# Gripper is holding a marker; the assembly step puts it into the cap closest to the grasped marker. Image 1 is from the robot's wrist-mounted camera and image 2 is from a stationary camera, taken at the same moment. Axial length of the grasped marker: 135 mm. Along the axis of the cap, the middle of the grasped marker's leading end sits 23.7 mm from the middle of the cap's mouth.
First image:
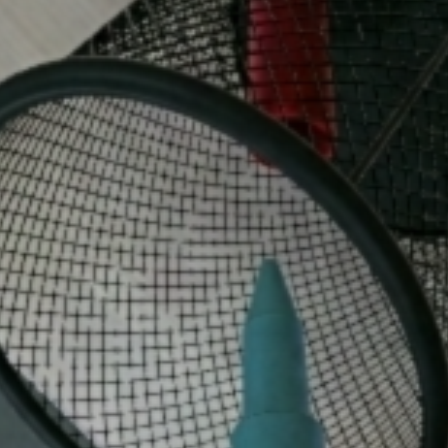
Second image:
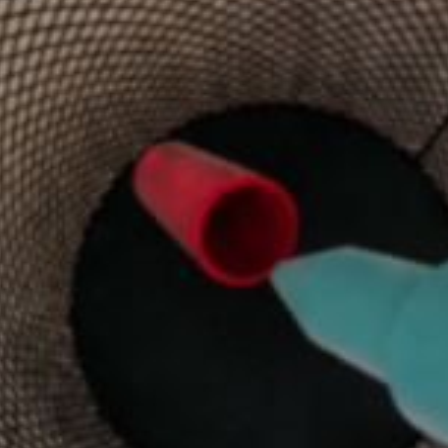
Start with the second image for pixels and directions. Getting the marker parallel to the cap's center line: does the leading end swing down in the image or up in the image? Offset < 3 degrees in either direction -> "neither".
up
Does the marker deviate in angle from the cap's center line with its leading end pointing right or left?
left
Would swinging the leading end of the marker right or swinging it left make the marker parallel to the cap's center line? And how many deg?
right, 4.1 degrees
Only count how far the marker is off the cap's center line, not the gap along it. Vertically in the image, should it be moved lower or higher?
Lower
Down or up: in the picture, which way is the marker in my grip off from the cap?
up
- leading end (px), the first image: (269, 262)
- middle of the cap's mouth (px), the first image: (292, 146)
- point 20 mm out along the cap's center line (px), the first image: (295, 242)
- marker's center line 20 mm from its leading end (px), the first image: (274, 357)
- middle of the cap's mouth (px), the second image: (247, 232)
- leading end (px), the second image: (281, 274)
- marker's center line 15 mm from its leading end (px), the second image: (343, 299)
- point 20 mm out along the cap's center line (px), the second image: (303, 271)
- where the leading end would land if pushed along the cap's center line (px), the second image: (217, 227)
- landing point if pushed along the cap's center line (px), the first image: (266, 148)
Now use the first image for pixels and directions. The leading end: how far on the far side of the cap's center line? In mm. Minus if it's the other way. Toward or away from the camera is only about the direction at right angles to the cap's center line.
0.3
